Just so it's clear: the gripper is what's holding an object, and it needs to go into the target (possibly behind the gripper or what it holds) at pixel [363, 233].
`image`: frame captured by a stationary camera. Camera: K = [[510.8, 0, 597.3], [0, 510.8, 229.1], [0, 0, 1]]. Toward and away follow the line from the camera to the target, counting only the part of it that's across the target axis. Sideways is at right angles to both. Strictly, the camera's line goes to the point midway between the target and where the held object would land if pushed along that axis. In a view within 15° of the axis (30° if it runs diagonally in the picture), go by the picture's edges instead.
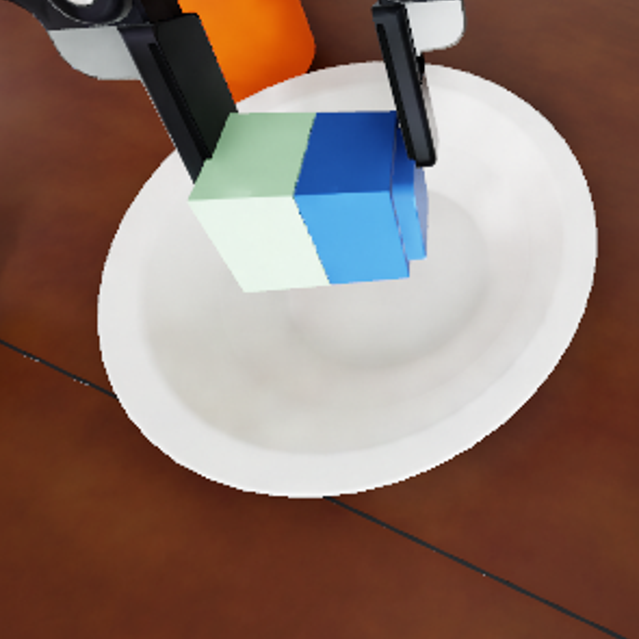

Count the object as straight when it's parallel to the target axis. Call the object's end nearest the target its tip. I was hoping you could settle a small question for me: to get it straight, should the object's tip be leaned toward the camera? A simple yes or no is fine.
No
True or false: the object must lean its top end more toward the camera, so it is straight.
True
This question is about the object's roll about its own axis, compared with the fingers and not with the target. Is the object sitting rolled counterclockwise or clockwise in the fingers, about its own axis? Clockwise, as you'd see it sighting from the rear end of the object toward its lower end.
Clockwise
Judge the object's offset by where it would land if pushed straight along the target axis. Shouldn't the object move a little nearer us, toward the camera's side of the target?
No
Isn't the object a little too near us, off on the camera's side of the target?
Yes
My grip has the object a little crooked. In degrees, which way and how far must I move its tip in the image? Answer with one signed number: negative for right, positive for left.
-14°
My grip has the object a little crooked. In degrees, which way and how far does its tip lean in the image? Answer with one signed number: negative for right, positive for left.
14°
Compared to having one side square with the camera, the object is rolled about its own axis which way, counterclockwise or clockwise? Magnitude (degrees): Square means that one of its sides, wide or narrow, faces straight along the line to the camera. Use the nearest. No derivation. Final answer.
20 degrees clockwise
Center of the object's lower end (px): [338, 240]
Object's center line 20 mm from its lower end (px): [318, 186]
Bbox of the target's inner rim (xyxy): [126, 75, 572, 462]
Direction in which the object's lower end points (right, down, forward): [-0.12, 0.68, 0.72]
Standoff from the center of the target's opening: 8.9 mm
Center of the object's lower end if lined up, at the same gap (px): [352, 219]
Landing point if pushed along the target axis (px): [349, 253]
